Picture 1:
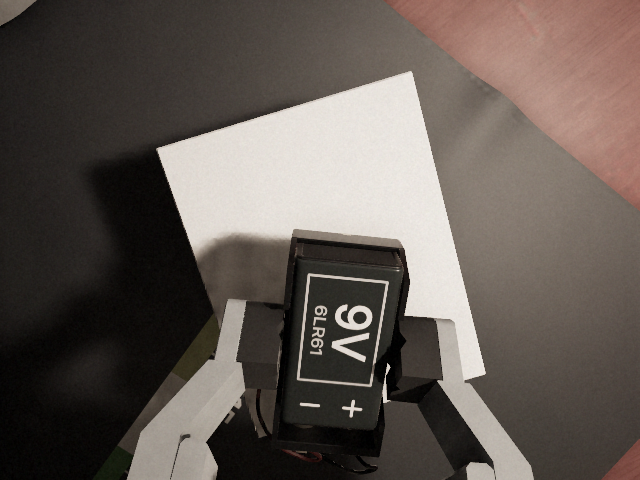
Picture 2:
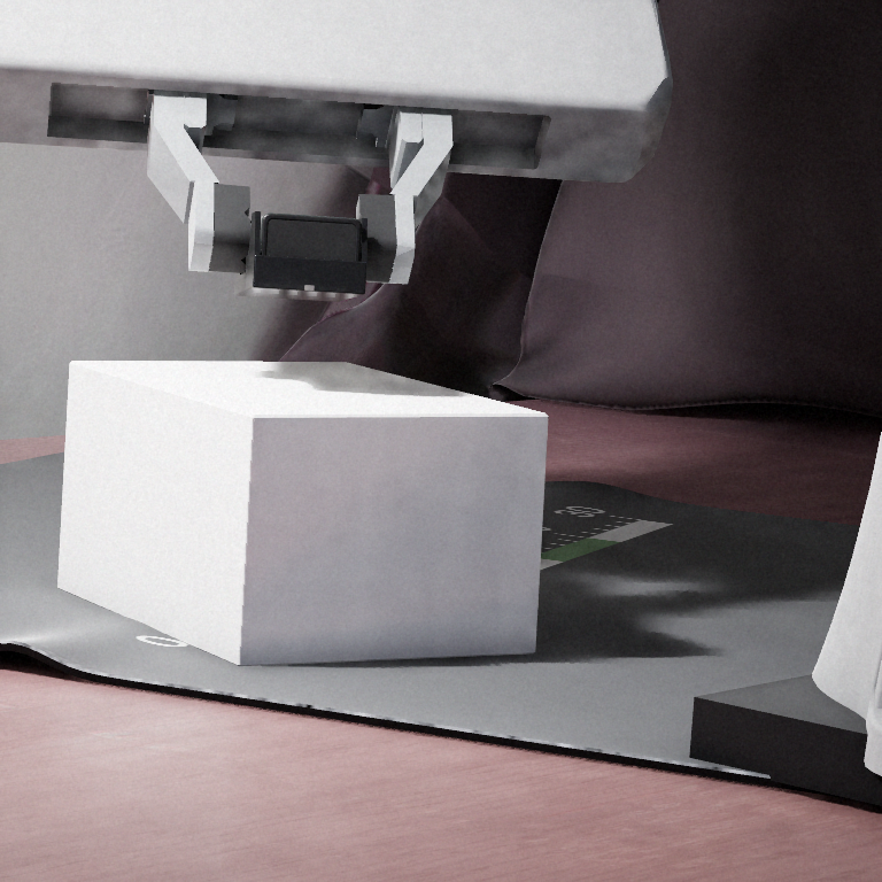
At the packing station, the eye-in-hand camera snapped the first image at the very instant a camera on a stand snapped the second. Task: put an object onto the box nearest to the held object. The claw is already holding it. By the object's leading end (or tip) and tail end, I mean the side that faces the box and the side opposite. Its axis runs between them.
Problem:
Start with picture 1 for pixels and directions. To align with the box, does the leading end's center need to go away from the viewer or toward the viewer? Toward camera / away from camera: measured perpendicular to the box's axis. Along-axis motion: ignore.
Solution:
toward
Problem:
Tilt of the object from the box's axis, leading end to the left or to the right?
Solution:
right
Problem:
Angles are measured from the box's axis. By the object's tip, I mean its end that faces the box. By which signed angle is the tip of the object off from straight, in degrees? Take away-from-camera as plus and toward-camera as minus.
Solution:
-7°
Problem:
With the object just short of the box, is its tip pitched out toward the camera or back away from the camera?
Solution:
Out toward the camera
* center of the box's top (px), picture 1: (329, 268)
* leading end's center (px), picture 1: (334, 324)
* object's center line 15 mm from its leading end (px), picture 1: (336, 352)
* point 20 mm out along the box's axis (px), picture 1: (332, 284)
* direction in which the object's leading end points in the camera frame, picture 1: [0.00, -0.30, 0.95]
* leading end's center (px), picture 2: (297, 295)
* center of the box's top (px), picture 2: (303, 386)
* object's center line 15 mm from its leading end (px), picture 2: (300, 237)
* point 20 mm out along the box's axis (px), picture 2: (308, 309)
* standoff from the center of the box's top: 22.6 mm
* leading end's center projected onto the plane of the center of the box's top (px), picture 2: (292, 380)
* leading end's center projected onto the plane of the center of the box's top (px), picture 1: (331, 299)
